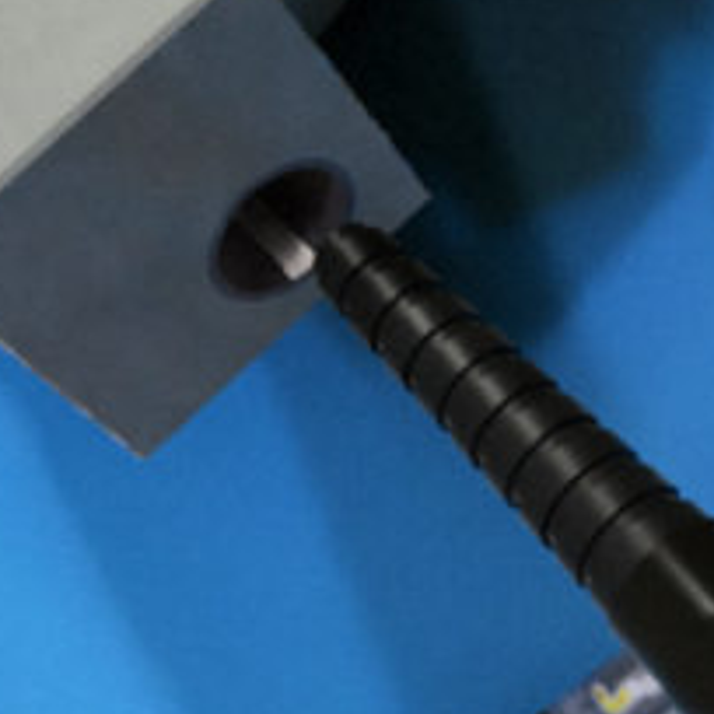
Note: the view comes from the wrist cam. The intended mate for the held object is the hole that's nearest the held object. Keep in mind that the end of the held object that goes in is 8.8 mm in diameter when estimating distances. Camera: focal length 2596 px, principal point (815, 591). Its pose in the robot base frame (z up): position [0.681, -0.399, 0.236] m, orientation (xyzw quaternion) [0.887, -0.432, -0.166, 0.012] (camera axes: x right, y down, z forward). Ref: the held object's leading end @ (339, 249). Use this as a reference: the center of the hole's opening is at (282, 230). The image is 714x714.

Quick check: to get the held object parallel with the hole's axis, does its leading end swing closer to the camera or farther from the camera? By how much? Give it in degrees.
farther, 4°

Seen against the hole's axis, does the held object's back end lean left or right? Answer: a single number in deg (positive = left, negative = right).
-1

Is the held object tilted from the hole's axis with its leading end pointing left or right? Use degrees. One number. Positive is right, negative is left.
-1

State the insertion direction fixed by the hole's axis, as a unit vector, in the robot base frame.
[0.00, 0.96, -0.29]

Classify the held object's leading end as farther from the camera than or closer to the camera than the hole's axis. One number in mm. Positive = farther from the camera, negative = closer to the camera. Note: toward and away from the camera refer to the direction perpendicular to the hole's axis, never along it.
-3

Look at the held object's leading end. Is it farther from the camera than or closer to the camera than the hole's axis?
closer

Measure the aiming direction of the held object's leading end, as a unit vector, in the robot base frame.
[0.01, 0.97, -0.23]

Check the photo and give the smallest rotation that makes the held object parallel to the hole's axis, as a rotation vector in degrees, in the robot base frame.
[-4, 0, 1]

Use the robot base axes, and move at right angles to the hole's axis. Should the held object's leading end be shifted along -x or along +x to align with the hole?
-x

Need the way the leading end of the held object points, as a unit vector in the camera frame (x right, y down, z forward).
[-0.68, -0.66, 0.33]

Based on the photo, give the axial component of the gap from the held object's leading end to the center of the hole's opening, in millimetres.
6 mm

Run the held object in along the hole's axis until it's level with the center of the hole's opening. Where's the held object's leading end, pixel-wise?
(288, 196)
